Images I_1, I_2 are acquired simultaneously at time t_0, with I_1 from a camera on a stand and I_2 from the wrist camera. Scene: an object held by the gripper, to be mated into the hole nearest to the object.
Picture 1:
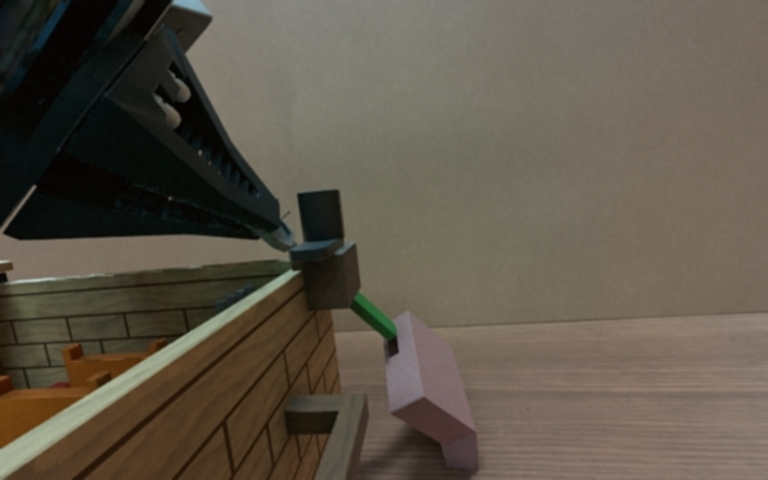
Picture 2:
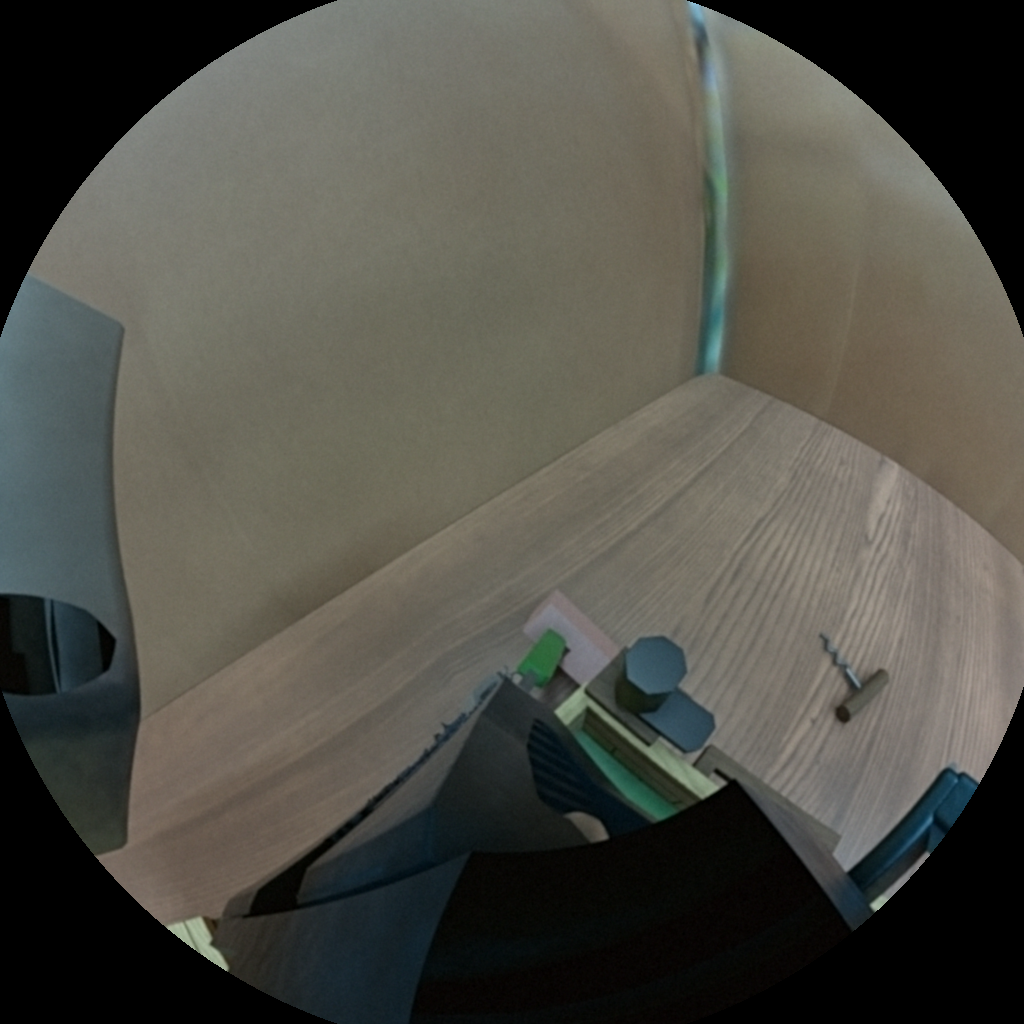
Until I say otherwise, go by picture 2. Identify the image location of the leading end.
(554, 638)

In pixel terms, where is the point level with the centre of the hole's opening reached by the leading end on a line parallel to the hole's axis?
(555, 636)

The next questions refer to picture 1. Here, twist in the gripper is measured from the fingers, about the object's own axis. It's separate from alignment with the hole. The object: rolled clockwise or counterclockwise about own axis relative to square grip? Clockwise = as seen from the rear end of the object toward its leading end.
Counterclockwise

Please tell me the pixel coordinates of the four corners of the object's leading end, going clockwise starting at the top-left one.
(388, 330), (395, 325), (398, 336), (390, 342)

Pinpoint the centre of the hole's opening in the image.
(393, 345)

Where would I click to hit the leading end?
(393, 333)

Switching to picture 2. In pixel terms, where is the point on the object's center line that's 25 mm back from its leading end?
(547, 650)

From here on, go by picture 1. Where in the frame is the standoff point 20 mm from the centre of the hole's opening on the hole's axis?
(371, 329)

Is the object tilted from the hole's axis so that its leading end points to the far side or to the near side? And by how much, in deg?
4.0 degrees to the near side

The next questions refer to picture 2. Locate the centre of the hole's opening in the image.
(557, 647)

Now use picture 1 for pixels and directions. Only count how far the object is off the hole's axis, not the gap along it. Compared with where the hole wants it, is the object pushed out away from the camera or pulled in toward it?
Pushed out

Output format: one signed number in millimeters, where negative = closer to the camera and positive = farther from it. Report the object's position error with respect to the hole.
2

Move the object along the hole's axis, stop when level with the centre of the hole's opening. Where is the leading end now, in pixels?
(396, 336)

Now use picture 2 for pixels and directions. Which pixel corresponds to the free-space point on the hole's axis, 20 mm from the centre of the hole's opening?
(554, 659)

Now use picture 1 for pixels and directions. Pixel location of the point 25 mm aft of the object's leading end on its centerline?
(365, 309)

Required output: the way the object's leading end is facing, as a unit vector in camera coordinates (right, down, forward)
[0.64, 0.66, 0.40]

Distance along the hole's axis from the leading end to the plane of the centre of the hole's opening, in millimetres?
4 mm
